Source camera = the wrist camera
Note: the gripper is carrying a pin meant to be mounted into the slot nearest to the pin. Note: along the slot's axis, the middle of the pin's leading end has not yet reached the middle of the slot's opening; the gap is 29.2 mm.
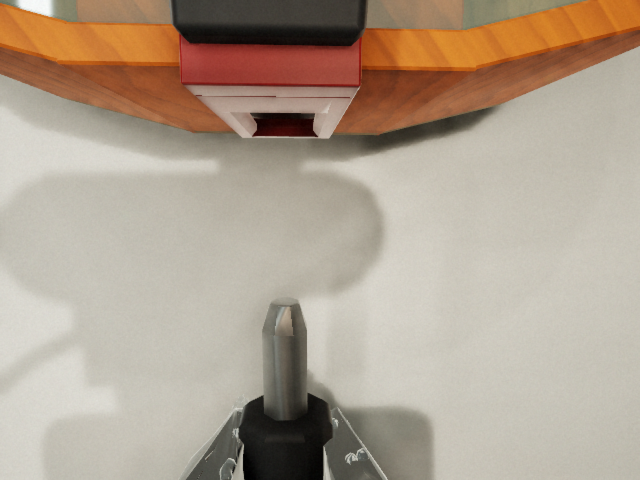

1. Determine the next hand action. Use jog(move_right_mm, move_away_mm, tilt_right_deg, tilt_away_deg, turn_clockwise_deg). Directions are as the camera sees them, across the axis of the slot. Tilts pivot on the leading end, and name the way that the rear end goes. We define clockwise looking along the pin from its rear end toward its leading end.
jog(-0.1, -12.3, 0, -4, 0)
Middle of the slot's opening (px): (281, 126)
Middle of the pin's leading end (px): (284, 301)
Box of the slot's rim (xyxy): [235, 113, 320, 135]
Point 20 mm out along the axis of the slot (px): (283, 261)
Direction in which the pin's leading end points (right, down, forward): [0.00, -0.98, -0.18]
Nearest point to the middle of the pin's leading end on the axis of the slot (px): (284, 320)
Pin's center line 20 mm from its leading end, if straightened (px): (285, 407)
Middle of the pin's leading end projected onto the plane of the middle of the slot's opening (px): (282, 135)
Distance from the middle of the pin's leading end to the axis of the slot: 12.3 mm
